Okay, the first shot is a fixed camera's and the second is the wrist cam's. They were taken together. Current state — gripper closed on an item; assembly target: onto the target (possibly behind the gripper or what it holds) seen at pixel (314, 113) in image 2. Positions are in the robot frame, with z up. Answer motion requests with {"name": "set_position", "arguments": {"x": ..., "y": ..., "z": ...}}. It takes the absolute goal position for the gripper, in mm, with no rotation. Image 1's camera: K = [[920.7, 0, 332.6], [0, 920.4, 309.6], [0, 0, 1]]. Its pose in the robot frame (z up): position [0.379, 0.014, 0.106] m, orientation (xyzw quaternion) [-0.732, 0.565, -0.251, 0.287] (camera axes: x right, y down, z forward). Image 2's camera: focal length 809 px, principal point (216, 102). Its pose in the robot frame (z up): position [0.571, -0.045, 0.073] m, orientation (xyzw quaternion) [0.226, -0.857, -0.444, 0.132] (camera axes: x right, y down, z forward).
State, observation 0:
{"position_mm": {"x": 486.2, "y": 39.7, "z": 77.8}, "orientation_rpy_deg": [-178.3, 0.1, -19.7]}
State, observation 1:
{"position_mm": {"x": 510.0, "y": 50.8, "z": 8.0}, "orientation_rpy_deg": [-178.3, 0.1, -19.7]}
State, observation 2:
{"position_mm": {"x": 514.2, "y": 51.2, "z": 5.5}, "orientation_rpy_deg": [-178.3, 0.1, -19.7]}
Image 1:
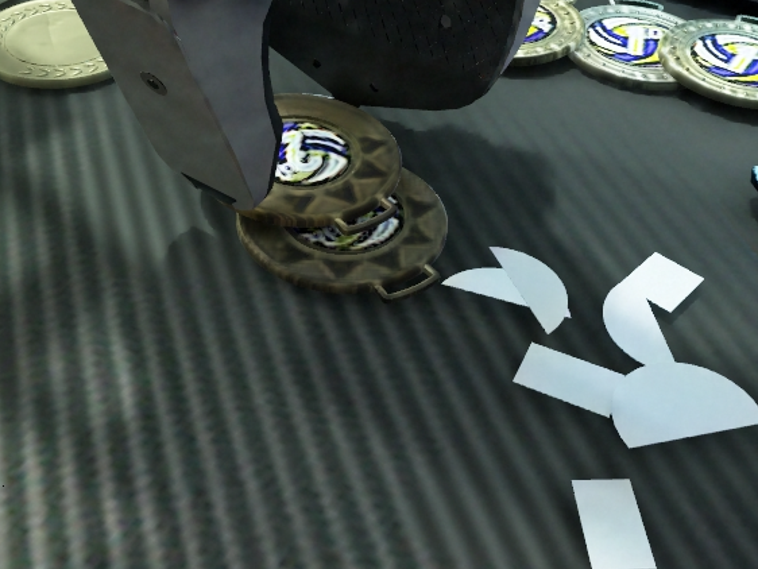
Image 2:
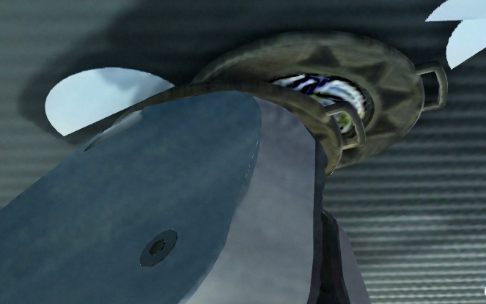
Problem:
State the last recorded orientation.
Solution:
[-178.3, 0.1, -19.7]

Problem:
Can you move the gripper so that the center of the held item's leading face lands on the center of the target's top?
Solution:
{"name": "set_position", "arguments": {"x": 505.5, "y": 40.8, "z": 2.3}}

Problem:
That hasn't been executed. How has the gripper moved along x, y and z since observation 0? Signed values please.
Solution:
{"x": 28.0, "y": 11.5, "z": -72.3}

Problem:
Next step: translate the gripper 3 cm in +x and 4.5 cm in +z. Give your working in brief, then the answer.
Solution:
Now at {"x": 514.2, "y": 51.2, "z": 5.5}
Move by {"x": 30.0, "y": 0.0, "z": 45.0}
x: 514.2 + 30.0 = 544.2
y: 51.2 + 0.0 = 51.2
z: 5.5 + 45.0 = 50.5
So: {"name": "set_position", "arguments": {"x": 544.2, "y": 51.2, "z": 50.5}}
